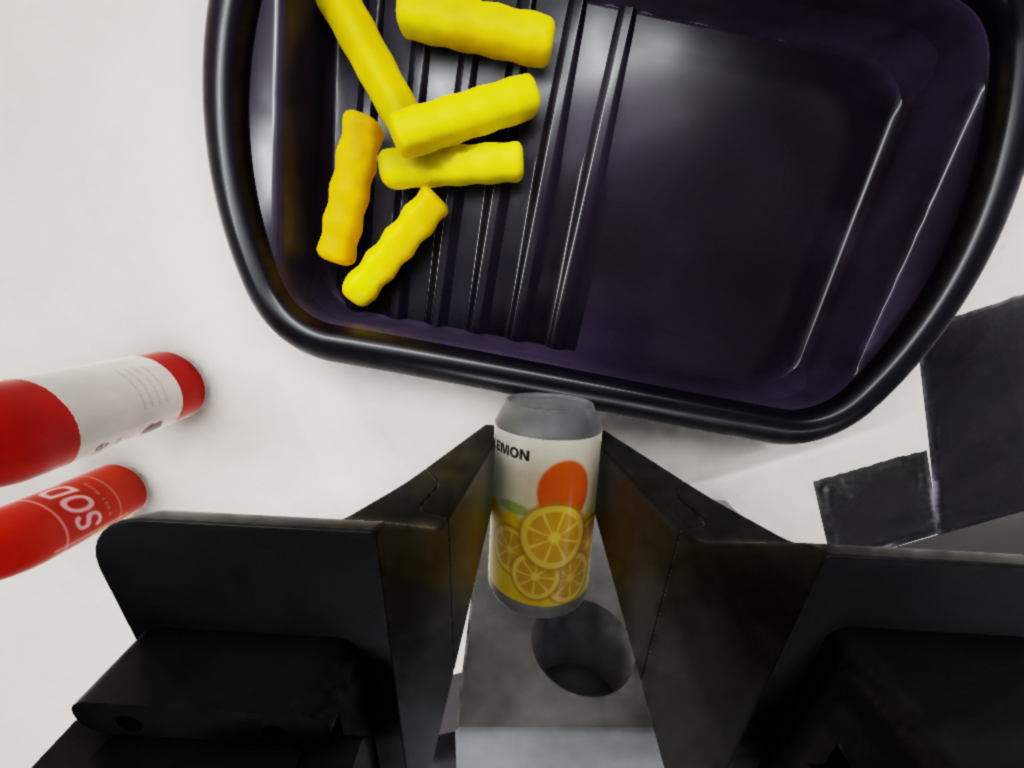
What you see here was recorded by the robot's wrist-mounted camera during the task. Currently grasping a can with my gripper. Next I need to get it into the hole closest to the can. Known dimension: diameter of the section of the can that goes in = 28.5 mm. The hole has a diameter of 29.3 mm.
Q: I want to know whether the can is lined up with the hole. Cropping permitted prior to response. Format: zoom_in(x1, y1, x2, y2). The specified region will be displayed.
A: zoom_in(210, 280, 690, 760)
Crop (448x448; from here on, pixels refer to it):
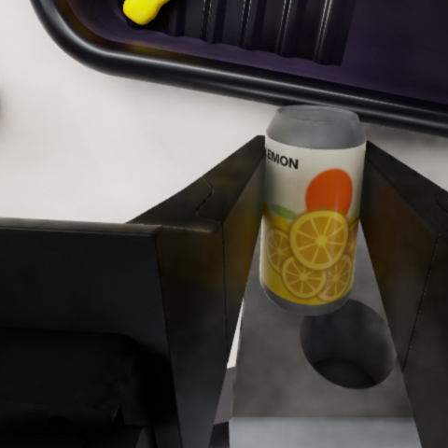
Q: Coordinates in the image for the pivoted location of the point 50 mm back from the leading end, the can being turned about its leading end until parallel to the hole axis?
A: [312, 127]
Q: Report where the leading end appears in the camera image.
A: [305, 281]
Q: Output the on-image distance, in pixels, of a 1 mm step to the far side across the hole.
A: 3.0
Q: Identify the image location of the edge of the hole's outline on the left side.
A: [299, 328]
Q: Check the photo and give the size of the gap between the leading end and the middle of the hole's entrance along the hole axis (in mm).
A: 17 mm
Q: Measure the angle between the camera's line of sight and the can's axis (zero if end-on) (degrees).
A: 53°
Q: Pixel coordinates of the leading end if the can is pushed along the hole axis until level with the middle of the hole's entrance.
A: [303, 325]
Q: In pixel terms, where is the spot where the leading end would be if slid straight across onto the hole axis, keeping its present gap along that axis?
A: [350, 292]
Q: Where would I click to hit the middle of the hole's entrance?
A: [346, 337]
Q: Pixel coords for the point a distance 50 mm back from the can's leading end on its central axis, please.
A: [315, 121]
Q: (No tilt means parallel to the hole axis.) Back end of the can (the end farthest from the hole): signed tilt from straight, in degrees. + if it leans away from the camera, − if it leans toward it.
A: 7°
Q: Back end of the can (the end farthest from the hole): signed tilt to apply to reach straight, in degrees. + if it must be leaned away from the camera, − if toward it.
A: -7°
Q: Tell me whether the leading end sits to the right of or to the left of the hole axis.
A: Left
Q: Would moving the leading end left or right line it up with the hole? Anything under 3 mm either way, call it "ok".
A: Right
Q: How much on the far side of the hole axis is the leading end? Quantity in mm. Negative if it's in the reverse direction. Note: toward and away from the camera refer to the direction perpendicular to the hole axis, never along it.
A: 1
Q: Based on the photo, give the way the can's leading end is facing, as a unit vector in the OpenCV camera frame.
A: [-0.05, 0.99, 0.15]
